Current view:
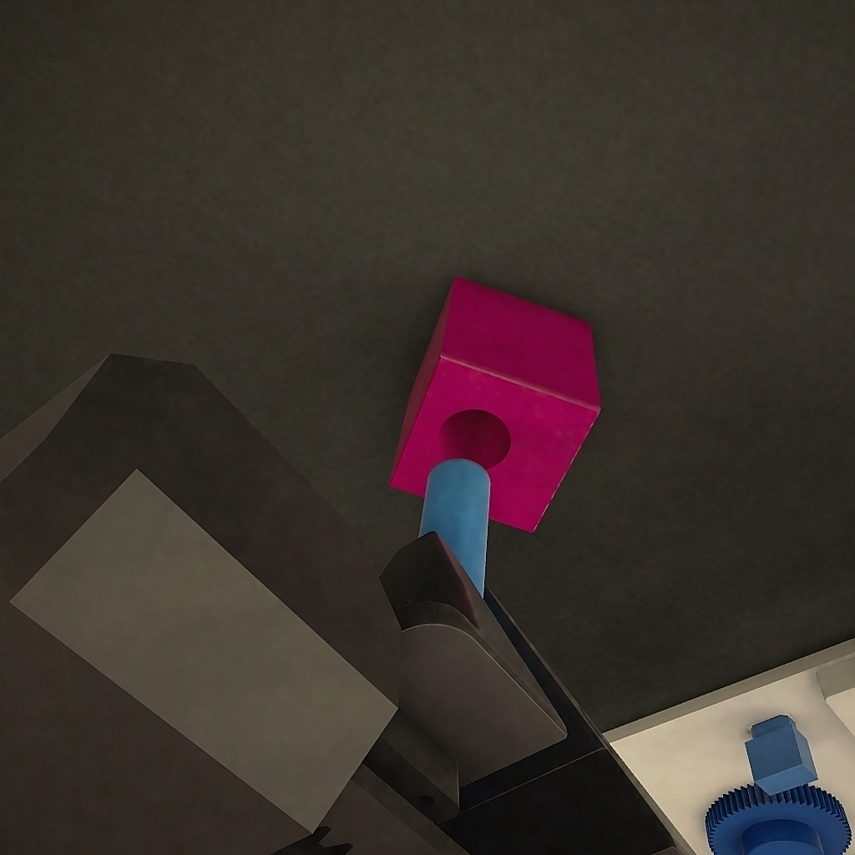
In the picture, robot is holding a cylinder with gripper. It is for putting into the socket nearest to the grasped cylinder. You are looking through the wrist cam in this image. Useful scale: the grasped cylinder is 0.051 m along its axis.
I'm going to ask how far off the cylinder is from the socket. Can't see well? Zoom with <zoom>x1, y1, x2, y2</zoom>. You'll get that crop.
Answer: <zoom>370, 320, 590, 540</zoom>
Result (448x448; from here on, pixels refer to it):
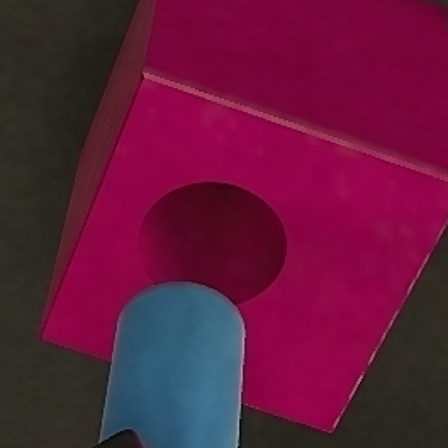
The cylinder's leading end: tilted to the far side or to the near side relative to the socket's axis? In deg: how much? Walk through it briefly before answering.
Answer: If it were straight, the cylinder would be seen about 38° from end-on
It's seen about 39° from end-on
Its tail end leans 39 - 38 = 1° to the far side, so its leading end points to the near side
Final answer: Near side, 1°
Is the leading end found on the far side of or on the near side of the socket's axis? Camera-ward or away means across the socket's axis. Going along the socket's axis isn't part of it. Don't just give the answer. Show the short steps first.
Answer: Leading end at (181, 329), socket at (211, 246)
Gap along the axis ≈ 22.5 mm
Pushed straight in, it lands at (193, 228)
Its miss has a component of 15.4 px to the near side
Scale that way ≈ 5.99 px/mm
Offset = 15.4 / 5.99 = 2.6 mm
Final answer: Near side
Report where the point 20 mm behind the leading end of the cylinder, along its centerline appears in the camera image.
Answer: (169, 438)
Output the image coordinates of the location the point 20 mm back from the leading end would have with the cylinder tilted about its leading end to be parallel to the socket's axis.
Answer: (168, 435)
